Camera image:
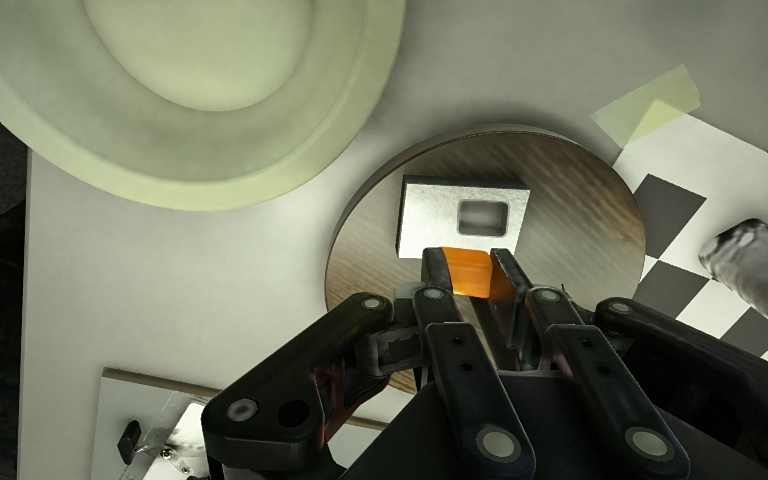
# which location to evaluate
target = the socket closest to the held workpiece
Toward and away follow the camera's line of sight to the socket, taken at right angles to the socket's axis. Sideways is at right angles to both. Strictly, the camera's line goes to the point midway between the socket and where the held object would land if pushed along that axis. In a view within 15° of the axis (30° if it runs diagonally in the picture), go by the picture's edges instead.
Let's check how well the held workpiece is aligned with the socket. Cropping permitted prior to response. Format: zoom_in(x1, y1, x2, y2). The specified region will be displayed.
zoom_in(370, 100, 550, 280)
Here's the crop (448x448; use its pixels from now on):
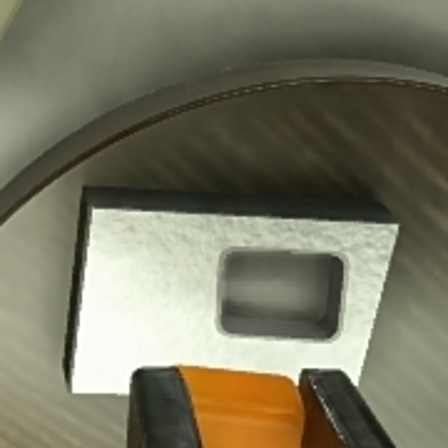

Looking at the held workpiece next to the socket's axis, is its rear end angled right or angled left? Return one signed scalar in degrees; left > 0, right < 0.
9

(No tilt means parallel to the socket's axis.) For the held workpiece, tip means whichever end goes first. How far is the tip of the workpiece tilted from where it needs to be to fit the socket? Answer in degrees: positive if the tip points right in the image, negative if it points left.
+9°

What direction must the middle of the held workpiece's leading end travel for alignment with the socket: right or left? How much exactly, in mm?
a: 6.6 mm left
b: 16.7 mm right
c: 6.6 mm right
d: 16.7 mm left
b

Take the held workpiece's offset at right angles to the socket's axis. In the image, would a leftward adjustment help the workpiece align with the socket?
No

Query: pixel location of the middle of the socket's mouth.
(281, 296)

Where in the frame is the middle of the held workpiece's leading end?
(227, 406)

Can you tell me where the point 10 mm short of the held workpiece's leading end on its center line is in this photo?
(231, 442)

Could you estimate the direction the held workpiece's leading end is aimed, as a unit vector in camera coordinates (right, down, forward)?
[0.09, -0.52, 0.85]

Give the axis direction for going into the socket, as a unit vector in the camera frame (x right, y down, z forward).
[-0.07, -0.48, 0.87]

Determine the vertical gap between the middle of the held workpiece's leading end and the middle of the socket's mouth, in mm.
27.6

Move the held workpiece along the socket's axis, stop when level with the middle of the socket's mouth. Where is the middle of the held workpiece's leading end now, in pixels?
(194, 327)

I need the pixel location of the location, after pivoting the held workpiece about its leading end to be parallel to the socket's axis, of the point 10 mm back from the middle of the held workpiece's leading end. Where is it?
(242, 440)
